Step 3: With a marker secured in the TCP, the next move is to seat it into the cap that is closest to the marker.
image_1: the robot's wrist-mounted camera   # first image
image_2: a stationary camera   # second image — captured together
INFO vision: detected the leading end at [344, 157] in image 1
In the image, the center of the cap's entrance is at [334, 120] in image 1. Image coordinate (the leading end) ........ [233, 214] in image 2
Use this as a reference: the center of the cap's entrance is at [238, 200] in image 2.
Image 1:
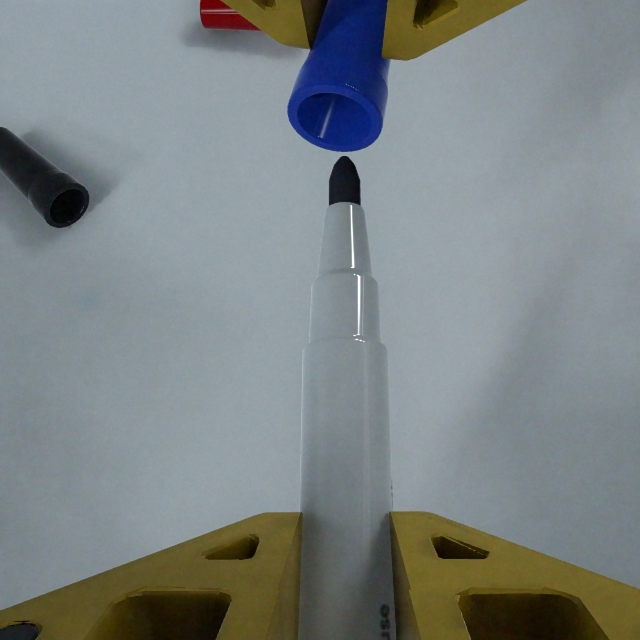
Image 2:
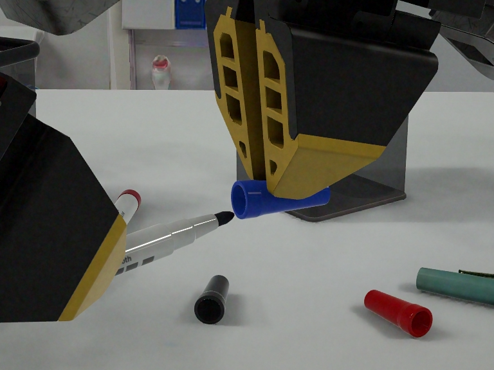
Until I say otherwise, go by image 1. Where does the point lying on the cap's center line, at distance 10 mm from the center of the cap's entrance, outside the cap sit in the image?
[319, 176]

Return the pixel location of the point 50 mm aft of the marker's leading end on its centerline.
[346, 510]

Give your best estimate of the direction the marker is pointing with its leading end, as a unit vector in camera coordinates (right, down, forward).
[0.01, -0.95, 0.32]

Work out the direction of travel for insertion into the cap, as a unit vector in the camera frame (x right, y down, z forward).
[0.21, -0.88, 0.43]

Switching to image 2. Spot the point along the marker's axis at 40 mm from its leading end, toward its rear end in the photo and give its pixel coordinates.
[138, 249]

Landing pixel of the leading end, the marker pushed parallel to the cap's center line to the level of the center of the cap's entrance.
[240, 213]

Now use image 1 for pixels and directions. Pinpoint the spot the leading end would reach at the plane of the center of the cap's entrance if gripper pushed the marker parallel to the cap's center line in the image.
[347, 142]

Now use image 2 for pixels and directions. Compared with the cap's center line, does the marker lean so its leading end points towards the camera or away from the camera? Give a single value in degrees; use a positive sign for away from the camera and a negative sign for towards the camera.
8

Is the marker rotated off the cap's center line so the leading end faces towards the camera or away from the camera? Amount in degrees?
away, 8°

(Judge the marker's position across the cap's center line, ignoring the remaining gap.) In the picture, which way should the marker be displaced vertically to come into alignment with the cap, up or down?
Up

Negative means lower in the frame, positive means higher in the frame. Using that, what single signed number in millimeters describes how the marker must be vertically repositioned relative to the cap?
+4.7 mm
